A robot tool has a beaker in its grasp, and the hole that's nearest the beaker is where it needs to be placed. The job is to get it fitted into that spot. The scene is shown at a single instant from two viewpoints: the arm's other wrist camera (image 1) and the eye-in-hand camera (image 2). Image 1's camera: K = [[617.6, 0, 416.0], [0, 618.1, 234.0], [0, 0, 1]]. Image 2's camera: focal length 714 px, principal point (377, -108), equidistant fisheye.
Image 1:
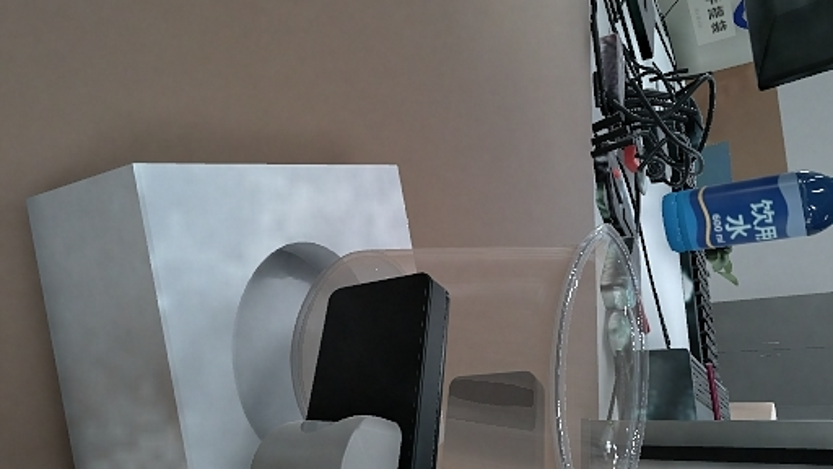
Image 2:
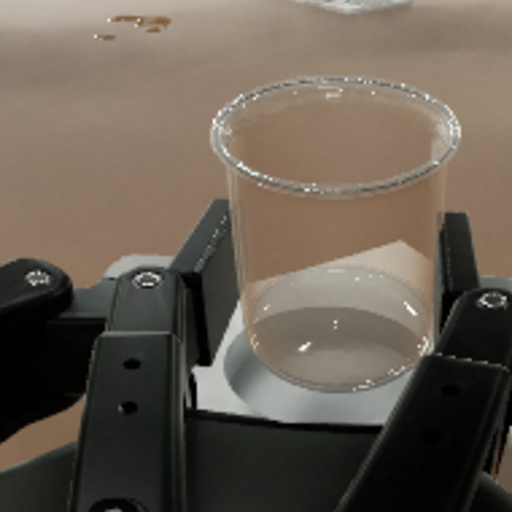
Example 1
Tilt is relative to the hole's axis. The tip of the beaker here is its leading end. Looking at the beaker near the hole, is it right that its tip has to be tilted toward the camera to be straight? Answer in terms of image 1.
Yes

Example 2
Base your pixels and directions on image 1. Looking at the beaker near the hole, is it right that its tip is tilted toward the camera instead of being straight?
No

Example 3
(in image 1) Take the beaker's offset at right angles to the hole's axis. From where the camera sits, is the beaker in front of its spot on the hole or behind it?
behind

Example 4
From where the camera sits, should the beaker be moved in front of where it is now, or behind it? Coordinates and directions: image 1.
in front

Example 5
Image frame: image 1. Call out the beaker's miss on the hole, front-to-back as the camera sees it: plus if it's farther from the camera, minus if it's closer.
+3.2 mm

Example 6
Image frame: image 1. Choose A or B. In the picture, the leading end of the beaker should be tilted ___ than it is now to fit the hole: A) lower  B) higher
A

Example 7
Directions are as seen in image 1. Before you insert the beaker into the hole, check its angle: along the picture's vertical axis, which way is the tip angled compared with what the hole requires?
Up

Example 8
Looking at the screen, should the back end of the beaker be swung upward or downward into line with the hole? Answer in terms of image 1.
upward
